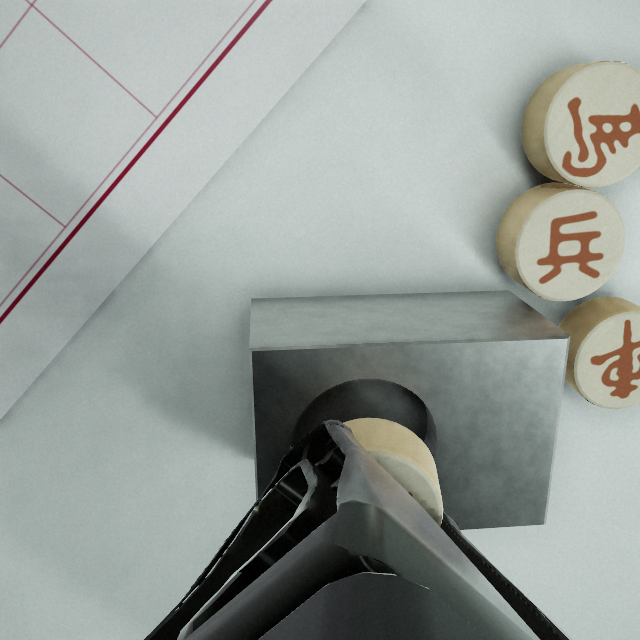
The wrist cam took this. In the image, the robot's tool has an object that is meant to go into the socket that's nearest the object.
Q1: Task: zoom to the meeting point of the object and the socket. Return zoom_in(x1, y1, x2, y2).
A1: zoom_in(250, 340, 490, 580)
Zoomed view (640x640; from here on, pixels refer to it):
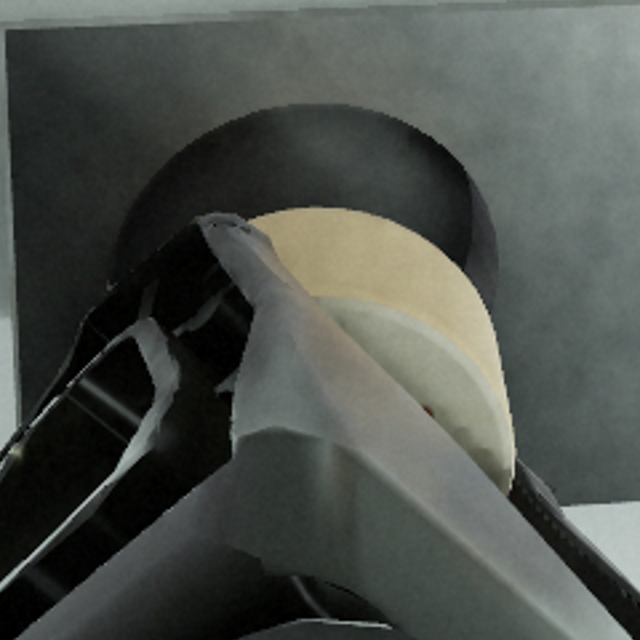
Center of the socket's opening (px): x=305, y=284
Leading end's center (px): x=321, y=355
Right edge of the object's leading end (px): x=491, y=319
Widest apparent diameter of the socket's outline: 394 px
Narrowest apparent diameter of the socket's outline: 342 px
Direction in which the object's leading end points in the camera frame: [0.07, -0.33, 0.94]
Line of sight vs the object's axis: 33°
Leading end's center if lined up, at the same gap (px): x=316, y=320
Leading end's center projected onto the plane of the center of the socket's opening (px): x=309, y=318
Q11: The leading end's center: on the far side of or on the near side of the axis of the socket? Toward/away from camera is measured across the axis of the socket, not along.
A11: Far side
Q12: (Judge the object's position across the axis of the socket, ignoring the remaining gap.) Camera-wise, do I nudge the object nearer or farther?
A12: nearer
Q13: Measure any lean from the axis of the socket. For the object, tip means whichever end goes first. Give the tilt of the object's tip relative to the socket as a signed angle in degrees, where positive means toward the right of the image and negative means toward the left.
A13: +9°
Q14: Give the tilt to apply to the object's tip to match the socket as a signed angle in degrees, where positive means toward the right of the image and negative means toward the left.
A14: -9°
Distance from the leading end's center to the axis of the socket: 2.9 mm
